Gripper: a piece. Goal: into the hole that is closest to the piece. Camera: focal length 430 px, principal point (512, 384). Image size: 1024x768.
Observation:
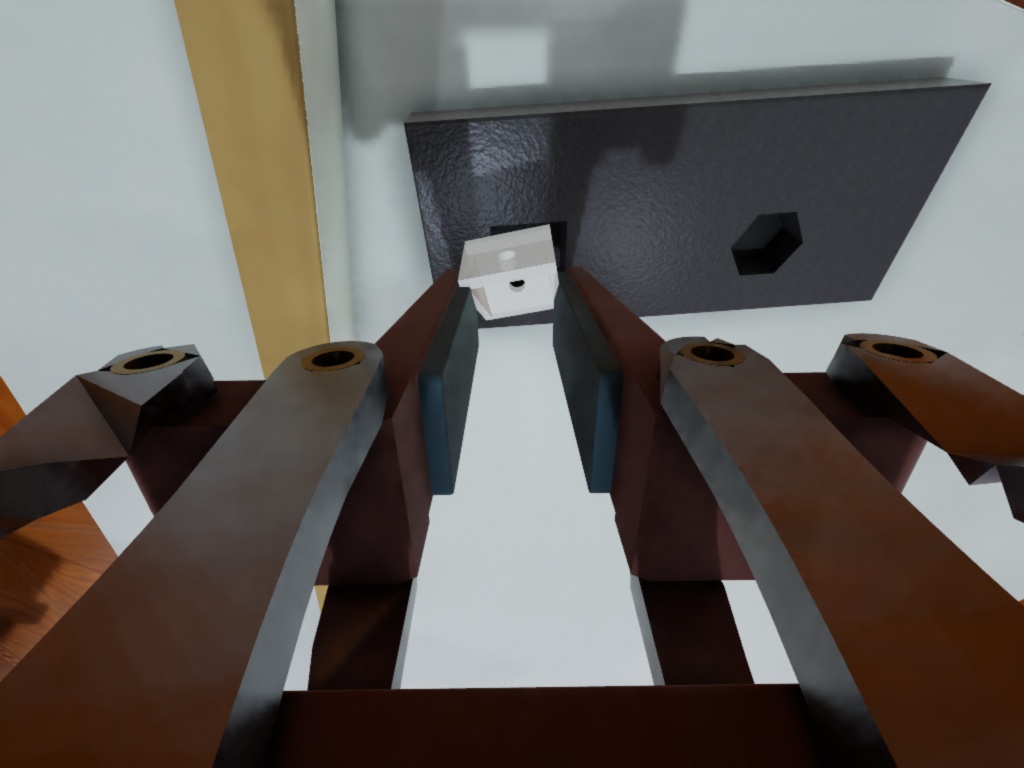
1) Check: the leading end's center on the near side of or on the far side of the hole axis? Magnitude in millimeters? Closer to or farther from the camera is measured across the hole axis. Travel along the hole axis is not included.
Near side, 5 mm
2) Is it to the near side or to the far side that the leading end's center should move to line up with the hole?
Far side
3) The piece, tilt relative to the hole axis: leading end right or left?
Right
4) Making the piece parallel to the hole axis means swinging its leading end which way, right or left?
Left
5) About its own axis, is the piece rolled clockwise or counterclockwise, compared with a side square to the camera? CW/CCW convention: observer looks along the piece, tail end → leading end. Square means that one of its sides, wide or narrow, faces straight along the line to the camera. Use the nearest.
Counterclockwise
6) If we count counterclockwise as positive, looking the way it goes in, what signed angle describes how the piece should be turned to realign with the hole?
-9°
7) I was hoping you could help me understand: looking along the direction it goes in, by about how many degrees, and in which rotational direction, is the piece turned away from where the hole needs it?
9° counterclockwise
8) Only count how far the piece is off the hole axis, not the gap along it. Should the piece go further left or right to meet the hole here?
right
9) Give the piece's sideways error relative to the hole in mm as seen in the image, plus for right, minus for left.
-4 mm
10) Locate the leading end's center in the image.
(515, 273)
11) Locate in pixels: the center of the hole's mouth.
(529, 262)
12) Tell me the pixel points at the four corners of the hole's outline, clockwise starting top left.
(489, 226), (567, 220), (564, 293), (495, 298)
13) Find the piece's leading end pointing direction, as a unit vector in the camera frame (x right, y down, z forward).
[0.00, -0.67, 0.74]
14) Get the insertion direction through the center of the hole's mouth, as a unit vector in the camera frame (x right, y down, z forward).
[-0.06, -0.65, 0.76]
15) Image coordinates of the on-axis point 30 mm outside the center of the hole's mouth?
(539, 315)
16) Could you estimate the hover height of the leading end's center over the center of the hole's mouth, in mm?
17 mm
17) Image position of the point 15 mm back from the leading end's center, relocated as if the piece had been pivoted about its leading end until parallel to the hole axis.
(519, 302)
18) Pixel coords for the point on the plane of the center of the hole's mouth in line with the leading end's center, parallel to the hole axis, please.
(512, 247)
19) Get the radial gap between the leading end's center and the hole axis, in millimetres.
7 mm
